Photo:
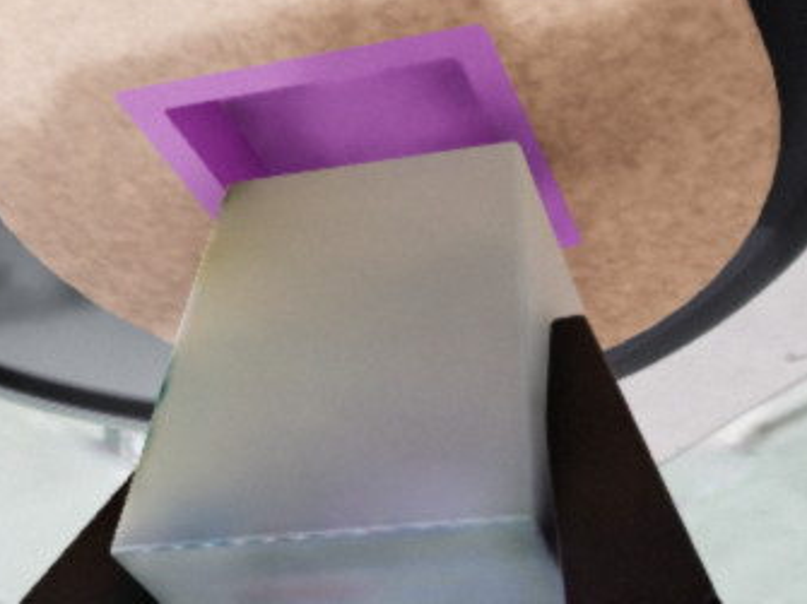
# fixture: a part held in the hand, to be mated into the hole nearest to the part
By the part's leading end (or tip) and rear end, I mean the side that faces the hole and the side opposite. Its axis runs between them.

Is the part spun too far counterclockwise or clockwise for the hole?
Clockwise
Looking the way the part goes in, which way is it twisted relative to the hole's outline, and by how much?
Clockwise, 2°
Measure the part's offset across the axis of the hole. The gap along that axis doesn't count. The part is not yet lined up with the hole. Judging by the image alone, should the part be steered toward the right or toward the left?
Toward the left
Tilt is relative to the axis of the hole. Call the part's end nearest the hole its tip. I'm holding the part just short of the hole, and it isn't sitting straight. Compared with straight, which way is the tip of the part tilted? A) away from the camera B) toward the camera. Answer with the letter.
A
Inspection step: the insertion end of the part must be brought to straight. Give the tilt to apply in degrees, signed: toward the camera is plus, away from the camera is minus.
4°
